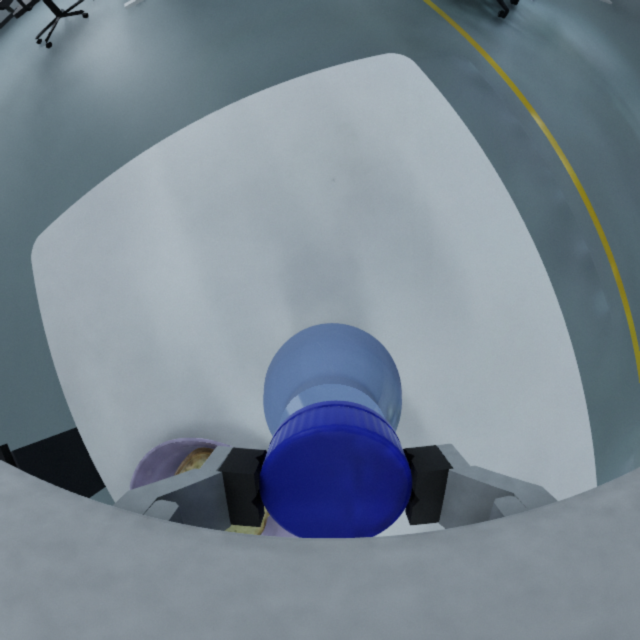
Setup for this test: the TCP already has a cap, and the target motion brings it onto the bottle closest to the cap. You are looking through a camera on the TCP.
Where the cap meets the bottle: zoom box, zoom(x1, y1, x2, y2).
zoom(220, 300, 450, 530)
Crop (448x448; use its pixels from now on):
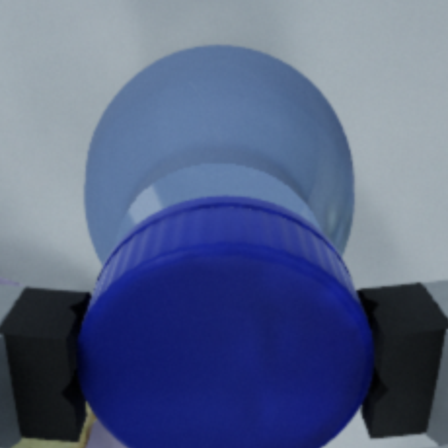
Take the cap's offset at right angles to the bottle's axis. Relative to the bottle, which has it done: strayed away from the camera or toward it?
away
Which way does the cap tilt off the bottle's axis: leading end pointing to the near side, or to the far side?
near side
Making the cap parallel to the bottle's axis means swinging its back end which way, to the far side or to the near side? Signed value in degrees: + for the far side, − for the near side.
-5
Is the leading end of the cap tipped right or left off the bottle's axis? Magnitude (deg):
1 degree right
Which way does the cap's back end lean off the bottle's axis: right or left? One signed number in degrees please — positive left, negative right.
1
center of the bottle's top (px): (222,265)
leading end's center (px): (224,314)
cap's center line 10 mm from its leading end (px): (224,347)
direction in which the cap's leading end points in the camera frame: [0.04, -0.06, 1.00]
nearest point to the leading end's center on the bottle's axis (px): (222,275)
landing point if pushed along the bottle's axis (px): (223,303)
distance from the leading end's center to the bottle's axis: 6.7 mm
